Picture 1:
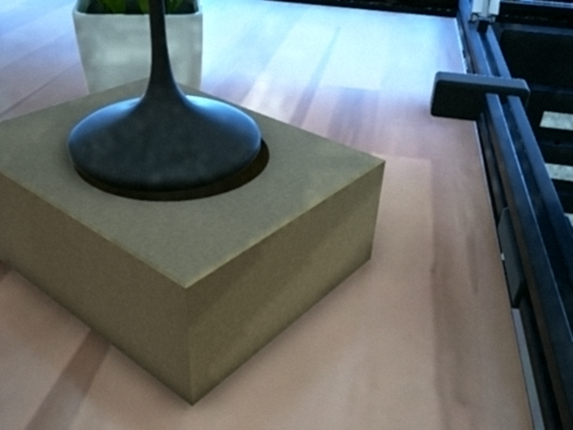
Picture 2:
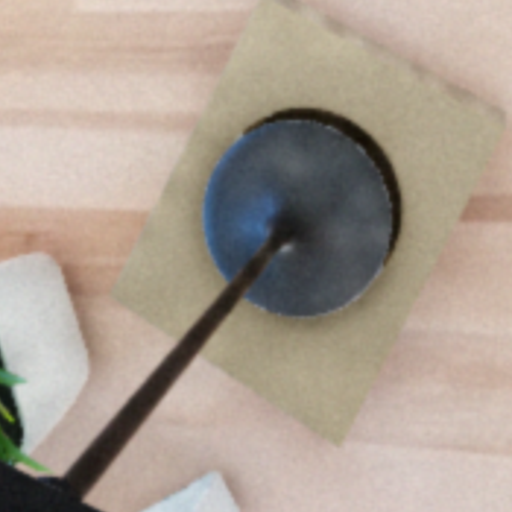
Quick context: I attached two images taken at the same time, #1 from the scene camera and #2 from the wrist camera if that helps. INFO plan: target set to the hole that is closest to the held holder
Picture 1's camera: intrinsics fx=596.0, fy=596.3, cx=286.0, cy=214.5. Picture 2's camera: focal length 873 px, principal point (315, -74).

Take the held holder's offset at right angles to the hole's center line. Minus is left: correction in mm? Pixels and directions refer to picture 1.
2.2 mm

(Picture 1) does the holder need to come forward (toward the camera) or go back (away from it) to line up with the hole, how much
forward, 4.3 mm

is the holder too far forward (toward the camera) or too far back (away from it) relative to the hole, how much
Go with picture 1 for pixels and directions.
too far back, 4.3 mm
